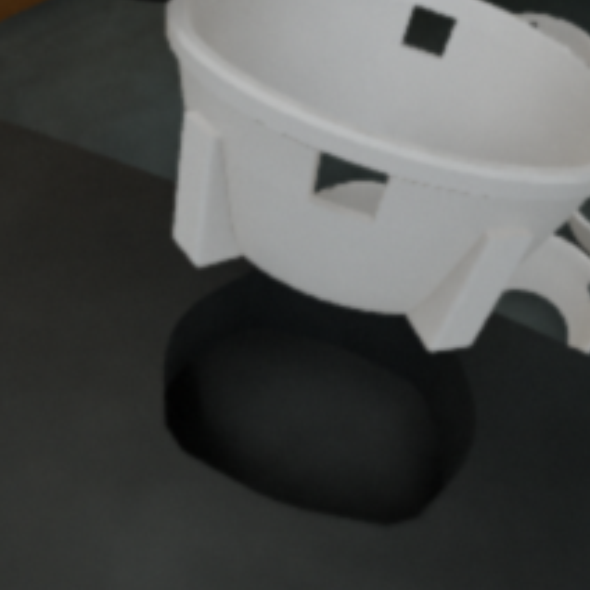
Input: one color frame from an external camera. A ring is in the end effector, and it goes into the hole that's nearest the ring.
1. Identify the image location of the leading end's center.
(357, 211)

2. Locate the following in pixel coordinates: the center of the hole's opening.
(325, 379)

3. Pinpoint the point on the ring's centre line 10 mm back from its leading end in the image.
(388, 117)

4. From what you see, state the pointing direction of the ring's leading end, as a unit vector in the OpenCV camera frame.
[-0.26, 0.64, 0.72]

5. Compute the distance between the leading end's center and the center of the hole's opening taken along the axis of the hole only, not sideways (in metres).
0.0215 m

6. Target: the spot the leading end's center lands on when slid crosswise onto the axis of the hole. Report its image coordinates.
(383, 219)

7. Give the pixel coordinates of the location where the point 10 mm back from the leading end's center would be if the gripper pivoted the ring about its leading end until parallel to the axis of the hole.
(389, 116)

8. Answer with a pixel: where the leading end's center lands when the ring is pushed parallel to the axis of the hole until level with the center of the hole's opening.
(303, 372)

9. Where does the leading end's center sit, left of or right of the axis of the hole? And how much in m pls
left, 0.0025 m

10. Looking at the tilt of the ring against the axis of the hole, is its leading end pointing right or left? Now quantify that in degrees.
0°

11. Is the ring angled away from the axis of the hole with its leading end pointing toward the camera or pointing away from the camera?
away
